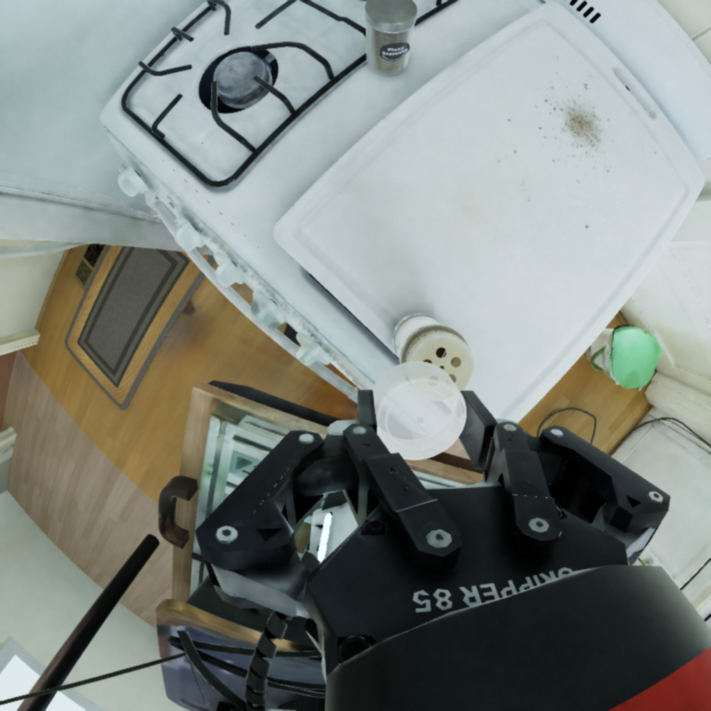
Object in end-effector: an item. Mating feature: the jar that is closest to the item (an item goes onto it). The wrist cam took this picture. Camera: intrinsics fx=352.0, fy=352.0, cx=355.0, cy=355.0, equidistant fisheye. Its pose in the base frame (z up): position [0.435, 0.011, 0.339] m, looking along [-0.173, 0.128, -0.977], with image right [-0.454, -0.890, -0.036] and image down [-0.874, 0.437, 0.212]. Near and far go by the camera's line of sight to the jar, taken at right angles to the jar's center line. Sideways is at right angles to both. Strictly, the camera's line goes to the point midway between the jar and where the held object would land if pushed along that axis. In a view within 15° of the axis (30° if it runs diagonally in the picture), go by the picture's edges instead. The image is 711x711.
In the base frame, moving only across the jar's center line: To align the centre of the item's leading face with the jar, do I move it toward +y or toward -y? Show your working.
Move to the right ≈ 21.9 mm, along [0.07, -1.00, 0.00]
Move away from the viewer ≈ 0.7 mm, along [-1.00, -0.07, 0.00]
y: 21.9 × -1.0 + 0.7 × -0.07 = -21.9 mm
So: -y

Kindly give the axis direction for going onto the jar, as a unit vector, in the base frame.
[0.00, 0.00, -1.00]

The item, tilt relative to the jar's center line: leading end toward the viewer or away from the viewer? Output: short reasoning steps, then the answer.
If it were straight, the item would be seen about 21° from end-on
It's seen about 28° from end-on
Its tail end leans 28 - 21 = 7° away from the viewer, so its leading end points toward the viewer
So: Toward

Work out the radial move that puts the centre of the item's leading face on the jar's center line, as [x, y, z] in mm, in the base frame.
[0.8, -21.9, 0.0]
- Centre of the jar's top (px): [441, 368]
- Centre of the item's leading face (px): [413, 403]
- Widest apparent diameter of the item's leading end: 89 px
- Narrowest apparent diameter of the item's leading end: 78 px
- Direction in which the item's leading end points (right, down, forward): [-0.01, -0.31, 0.95]
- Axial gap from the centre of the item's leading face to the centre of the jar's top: 28.1 mm
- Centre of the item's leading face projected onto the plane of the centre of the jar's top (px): [407, 386]
